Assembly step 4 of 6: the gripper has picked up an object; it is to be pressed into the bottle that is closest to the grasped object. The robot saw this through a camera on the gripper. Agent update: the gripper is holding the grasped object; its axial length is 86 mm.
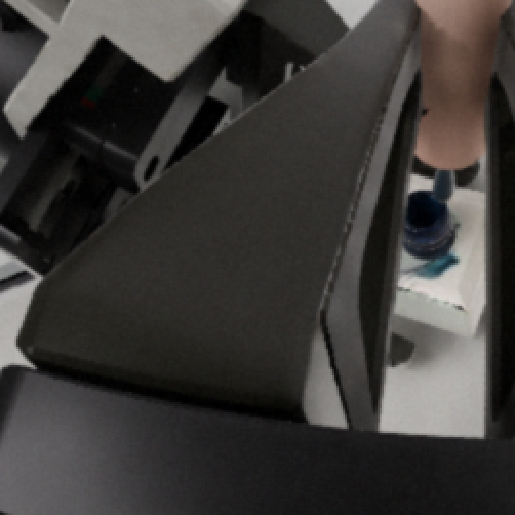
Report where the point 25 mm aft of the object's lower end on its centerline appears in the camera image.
[448, 134]
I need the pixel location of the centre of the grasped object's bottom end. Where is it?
[442, 196]
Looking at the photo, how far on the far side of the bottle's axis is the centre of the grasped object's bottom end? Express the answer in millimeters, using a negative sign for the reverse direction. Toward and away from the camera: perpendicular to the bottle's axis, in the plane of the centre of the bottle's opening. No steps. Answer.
1.7
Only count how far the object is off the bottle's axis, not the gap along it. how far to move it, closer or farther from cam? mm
closer, 1.7 mm
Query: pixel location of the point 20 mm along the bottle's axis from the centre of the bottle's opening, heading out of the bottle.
[410, 168]
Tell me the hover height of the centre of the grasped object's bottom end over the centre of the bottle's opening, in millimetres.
1.6
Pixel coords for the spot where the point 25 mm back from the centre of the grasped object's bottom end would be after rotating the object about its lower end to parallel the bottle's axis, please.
[431, 137]
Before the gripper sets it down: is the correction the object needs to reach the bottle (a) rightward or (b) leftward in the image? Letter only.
b
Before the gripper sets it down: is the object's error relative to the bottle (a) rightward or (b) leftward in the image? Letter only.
a
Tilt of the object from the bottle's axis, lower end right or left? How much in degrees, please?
8° left
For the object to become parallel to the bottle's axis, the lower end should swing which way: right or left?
Right
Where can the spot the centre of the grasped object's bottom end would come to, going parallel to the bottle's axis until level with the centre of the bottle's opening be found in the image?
[443, 199]
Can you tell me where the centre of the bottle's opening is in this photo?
[422, 211]
